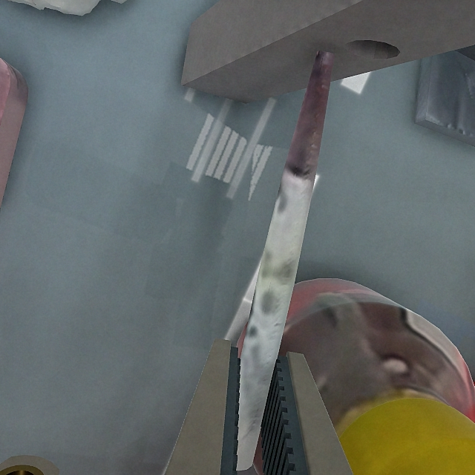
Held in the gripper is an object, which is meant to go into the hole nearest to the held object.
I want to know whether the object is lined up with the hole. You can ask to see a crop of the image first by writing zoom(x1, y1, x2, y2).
zoom(240, 0, 440, 200)
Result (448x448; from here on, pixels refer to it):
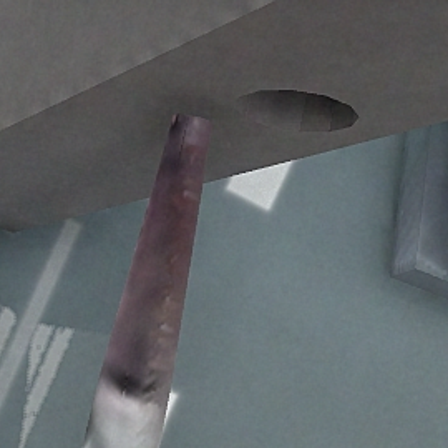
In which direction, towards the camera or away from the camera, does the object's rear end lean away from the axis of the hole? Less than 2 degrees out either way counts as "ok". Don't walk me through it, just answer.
Away
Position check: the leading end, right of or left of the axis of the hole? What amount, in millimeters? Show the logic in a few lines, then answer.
Leading end at [192, 119], hole at [295, 111]
Gap along the axis ≈ 1.3 mm
Pushed straight in, it lands at [195, 104]
Its miss has a component of 99.9 px left
Scale that way ≈ 10.8 px/mm
Offset = 99.9 / 10.8 = 9.2 mm
Answer: Left, 9.2 mm
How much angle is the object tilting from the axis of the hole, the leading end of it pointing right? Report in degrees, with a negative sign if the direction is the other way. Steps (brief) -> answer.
Leading end at [192, 119]
20 mm back along its center line: [146, 329]
If it were straight, that would be at [153, 328]
The difference has a component of 8.0 px left
At about 10.24 px/mm, that's 8.0 / 10.24 = 0.8 mm
Its rear end leans asin(0.8 / 20) = 2° that way, so its leading end points right
Answer: 2
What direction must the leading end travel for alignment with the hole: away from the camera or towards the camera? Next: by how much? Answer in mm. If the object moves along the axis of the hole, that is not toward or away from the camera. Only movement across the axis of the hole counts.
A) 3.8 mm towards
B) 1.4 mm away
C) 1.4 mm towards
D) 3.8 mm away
C
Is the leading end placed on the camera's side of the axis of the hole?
No
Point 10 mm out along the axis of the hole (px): [274, 220]
